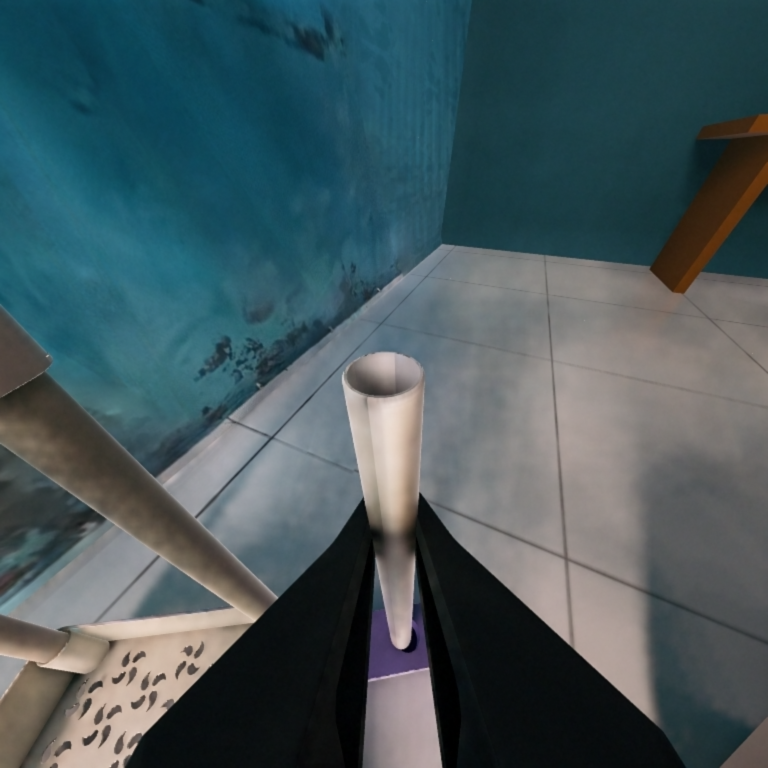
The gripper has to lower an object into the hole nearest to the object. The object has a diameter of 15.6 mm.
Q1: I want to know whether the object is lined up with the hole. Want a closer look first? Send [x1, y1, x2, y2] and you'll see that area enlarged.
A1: [340, 580, 440, 680]
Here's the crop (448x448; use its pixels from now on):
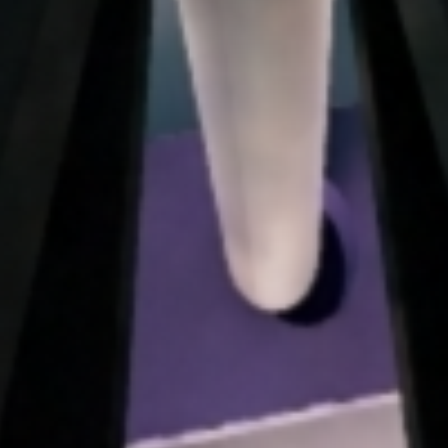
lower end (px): [272, 245]
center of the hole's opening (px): [300, 244]
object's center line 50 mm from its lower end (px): [267, 176]
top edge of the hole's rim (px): [297, 168]
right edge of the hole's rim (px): [358, 244]
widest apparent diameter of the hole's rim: 158 px
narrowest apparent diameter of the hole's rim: 114 px
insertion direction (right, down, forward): [-0.01, 0.76, 0.65]
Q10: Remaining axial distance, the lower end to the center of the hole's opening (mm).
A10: Can't tell exactly from nearly end-on: about 0 to 19 mm. A look from the side would settle it.
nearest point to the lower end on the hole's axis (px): [302, 240]
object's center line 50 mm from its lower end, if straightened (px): [288, 196]
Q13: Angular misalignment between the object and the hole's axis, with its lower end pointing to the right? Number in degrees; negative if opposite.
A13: 3
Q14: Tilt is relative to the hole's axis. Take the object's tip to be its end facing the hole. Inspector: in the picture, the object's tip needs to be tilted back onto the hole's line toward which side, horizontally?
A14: Left
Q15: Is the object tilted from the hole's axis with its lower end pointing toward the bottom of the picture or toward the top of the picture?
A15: down
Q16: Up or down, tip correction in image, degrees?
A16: Up 3°
